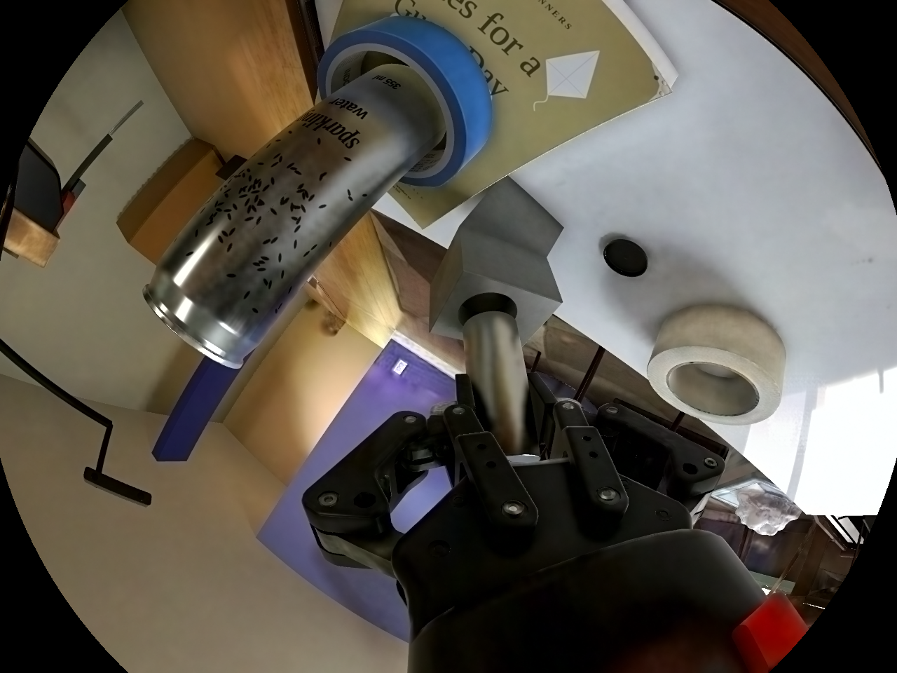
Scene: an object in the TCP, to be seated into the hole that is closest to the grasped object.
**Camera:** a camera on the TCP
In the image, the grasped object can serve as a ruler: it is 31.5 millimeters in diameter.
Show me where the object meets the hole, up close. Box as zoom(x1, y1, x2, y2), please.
zoom(380, 230, 610, 460)
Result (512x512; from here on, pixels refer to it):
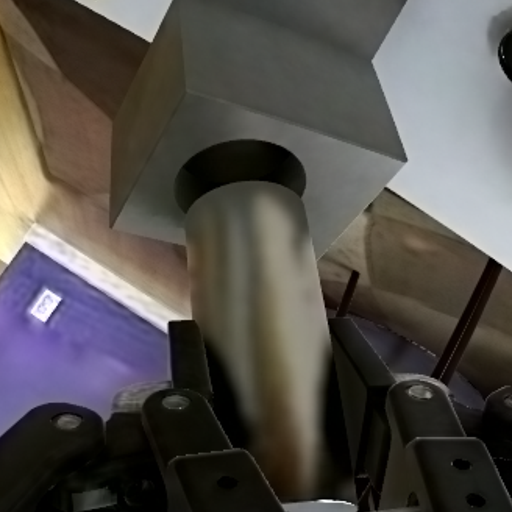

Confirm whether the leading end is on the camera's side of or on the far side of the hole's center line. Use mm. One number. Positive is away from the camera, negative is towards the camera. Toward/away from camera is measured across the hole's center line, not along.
7.2

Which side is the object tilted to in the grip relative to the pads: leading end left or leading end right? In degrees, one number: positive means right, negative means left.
-1

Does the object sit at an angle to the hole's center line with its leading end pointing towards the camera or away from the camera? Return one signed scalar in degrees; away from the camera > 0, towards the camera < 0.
-3

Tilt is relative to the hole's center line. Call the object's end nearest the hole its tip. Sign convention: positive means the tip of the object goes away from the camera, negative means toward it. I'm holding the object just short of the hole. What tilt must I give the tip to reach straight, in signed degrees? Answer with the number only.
3
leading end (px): (245, 220)
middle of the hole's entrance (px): (240, 187)
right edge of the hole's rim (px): (306, 178)
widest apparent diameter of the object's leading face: 121 px
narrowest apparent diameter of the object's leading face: 72 px
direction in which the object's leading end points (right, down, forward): [-0.04, -0.81, 0.58]
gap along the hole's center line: 5.0 mm
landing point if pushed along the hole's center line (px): (243, 205)
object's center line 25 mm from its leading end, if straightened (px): (255, 301)
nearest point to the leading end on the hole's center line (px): (242, 202)
